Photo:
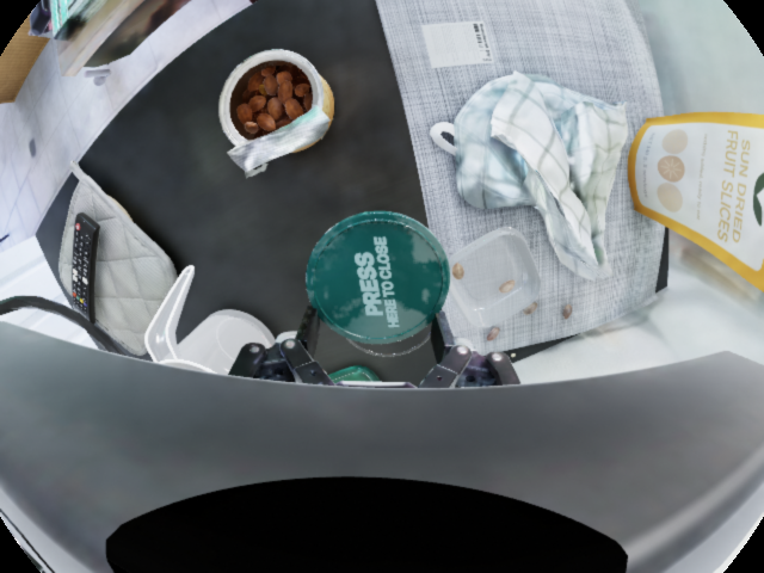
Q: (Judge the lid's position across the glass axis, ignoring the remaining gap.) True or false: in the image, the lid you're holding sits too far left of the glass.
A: True

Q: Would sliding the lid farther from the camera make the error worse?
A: No
